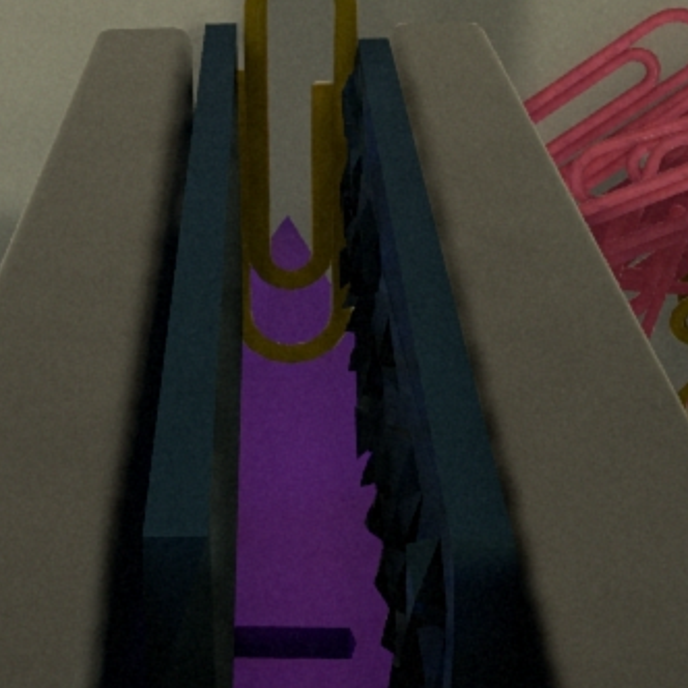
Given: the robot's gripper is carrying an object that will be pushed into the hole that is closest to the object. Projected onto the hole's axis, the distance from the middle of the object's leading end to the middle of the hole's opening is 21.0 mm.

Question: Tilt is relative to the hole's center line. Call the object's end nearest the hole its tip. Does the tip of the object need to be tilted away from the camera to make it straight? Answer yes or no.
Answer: yes
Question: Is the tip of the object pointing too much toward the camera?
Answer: Yes
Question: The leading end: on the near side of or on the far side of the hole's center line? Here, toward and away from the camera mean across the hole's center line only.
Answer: Far side
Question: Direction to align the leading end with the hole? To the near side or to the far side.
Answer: Near side
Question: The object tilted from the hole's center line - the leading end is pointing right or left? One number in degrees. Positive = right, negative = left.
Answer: 0
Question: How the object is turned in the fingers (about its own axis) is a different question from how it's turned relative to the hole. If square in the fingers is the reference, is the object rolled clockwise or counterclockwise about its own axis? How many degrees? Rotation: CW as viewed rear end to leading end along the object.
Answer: 0°
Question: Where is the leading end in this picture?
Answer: [291, 363]
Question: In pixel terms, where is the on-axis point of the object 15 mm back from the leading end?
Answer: [290, 168]
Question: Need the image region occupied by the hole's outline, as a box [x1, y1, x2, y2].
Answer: [219, 626, 356, 658]
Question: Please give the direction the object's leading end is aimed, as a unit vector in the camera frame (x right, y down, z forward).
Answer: [0.03, 0.88, 0.48]
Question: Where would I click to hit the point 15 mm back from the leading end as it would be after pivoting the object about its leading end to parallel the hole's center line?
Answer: [292, 179]
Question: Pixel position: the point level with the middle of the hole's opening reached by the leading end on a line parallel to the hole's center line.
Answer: [291, 574]
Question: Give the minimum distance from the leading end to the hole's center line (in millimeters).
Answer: 6.9
